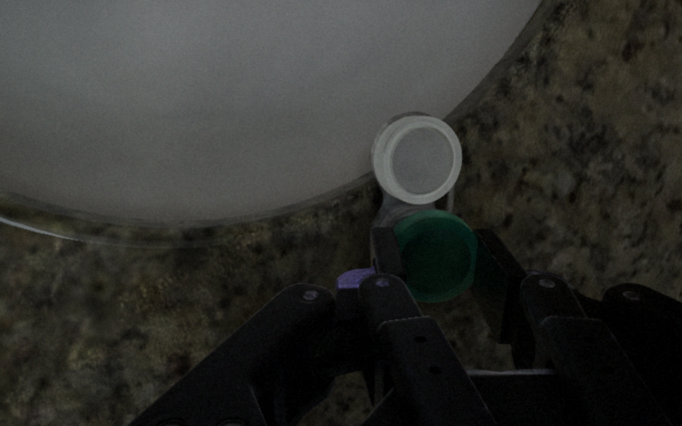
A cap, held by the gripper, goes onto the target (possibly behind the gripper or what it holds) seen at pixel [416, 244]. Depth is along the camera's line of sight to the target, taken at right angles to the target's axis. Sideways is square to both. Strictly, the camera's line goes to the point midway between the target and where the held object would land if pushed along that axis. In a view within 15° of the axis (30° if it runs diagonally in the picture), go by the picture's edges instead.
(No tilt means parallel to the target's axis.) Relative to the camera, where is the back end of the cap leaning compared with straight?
Toward the camera
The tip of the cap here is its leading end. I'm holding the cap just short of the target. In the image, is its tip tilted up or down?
Up
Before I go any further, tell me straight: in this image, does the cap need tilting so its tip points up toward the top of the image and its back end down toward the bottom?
No
